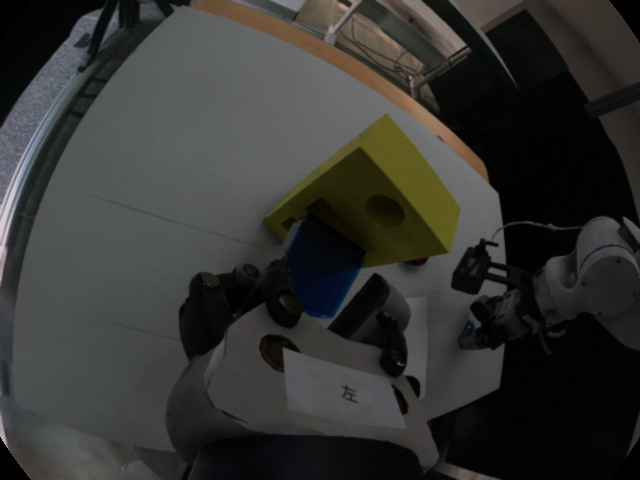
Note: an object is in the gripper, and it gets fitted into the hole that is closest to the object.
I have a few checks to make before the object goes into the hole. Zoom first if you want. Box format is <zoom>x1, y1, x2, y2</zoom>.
<zoom>220, 120, 430, 330</zoom>
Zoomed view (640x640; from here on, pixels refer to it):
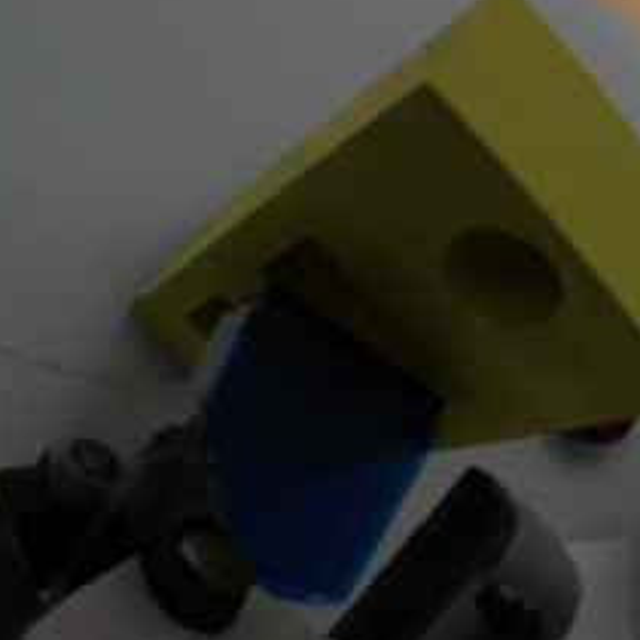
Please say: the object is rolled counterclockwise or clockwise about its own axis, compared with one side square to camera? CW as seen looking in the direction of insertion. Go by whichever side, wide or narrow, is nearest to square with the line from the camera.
clockwise
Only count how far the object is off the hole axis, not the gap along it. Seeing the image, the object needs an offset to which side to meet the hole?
The right
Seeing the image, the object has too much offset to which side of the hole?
The left
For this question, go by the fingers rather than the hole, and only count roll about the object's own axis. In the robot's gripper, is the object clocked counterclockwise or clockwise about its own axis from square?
clockwise
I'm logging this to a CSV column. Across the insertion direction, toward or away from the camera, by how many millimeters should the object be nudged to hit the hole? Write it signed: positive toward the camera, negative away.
-3
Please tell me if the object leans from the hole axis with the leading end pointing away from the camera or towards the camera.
towards
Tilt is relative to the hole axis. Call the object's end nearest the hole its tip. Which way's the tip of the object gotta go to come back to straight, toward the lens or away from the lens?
Away
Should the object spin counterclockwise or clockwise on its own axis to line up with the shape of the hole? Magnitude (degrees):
clockwise, 2°
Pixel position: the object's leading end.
(346, 344)
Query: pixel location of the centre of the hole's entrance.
(364, 333)
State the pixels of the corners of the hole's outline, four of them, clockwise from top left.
(255, 269), (310, 234), (475, 399), (408, 414)
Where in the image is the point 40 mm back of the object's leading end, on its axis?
(260, 510)
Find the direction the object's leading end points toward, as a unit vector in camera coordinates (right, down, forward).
[0.45, -0.85, 0.28]
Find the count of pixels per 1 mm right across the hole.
4.5
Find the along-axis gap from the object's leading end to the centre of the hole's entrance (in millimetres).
7 mm
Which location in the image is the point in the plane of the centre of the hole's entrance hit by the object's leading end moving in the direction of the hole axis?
(360, 322)
